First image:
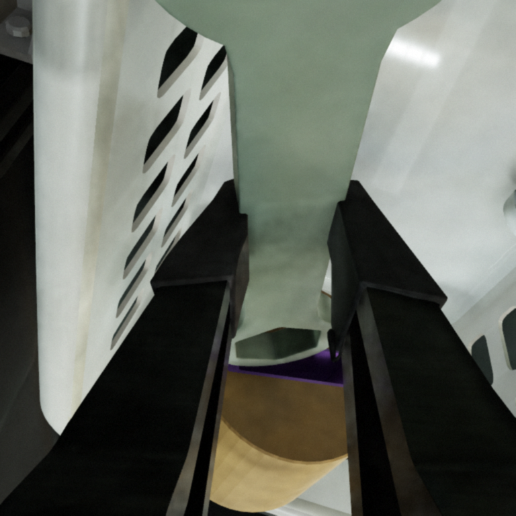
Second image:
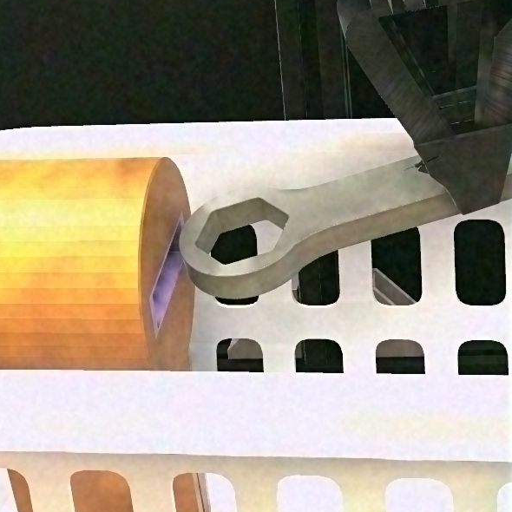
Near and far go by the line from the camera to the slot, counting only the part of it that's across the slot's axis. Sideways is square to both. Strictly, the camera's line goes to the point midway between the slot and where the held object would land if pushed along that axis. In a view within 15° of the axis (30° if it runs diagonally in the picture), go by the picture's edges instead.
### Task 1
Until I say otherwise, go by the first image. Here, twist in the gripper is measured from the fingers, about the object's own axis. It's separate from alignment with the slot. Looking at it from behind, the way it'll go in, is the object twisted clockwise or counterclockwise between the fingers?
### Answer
counterclockwise
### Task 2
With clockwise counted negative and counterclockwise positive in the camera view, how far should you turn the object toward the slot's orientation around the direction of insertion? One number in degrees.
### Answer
-10°
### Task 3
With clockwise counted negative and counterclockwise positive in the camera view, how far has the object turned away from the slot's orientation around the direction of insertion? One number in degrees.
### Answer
+10°
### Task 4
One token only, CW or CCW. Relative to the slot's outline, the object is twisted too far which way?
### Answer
CCW
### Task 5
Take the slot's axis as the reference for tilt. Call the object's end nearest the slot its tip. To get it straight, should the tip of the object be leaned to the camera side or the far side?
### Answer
Lean it 16° to the camera side.
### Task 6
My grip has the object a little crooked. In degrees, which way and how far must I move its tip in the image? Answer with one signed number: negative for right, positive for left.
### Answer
8°
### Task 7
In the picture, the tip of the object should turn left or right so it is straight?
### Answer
left
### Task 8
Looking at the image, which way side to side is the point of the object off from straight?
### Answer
Right
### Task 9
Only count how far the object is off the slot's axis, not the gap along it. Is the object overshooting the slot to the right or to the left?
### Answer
left
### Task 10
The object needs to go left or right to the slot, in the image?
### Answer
Right
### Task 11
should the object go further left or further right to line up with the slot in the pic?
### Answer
further right
